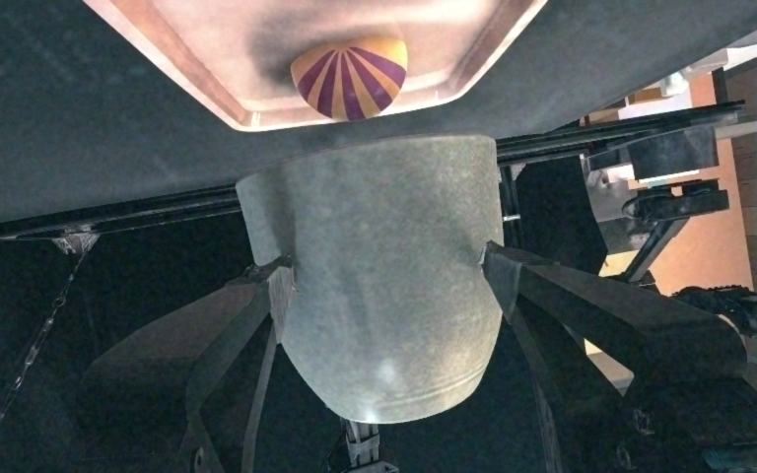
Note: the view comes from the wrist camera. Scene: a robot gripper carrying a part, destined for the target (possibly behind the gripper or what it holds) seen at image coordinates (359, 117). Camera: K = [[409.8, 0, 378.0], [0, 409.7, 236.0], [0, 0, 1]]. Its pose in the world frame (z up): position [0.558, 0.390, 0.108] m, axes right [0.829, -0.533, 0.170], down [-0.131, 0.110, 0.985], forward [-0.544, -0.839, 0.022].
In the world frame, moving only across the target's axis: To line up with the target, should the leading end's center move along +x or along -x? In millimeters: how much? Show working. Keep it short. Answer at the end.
Move right ≈ 0.0 mm, along [0.84, -0.54, 0.00]
Move farther from the camera ≈ -1.6 mm, along [-0.54, -0.84, 0.00]
x: 0.0 × 0.84 + -1.6 × -0.54 = 0.9 mm
Answer: 0.9 mm +x
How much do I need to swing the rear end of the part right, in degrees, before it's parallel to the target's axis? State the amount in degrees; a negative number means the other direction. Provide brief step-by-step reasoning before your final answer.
Leading end at (367, 166)
50 mm back along its center line: (383, 265)
If it were straight, that would be at (384, 265)
The difference has a component of 0.6 px left
At about 2.01 px/mm, that's 0.6 / 2.01 = 0.3 mm
Its rear end leans asin(0.3 / 50) = 0° that way
Answer: 0
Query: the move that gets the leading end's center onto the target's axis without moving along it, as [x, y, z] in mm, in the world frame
[0.9, 1.3, 0.0]
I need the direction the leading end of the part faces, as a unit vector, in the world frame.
[0.01, 0.00, -1.00]
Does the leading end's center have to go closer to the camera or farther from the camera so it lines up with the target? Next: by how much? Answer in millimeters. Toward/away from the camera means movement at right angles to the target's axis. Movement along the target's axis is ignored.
1.6 mm closer
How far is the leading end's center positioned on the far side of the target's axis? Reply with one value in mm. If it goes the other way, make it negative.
1.6
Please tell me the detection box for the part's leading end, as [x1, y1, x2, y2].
[236, 130, 494, 189]
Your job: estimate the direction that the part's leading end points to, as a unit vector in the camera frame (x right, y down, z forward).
[-0.16, -0.99, -0.02]
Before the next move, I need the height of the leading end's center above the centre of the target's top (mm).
23.7
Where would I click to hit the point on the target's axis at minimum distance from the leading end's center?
(367, 165)
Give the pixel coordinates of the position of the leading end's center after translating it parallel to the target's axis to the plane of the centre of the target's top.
(359, 118)
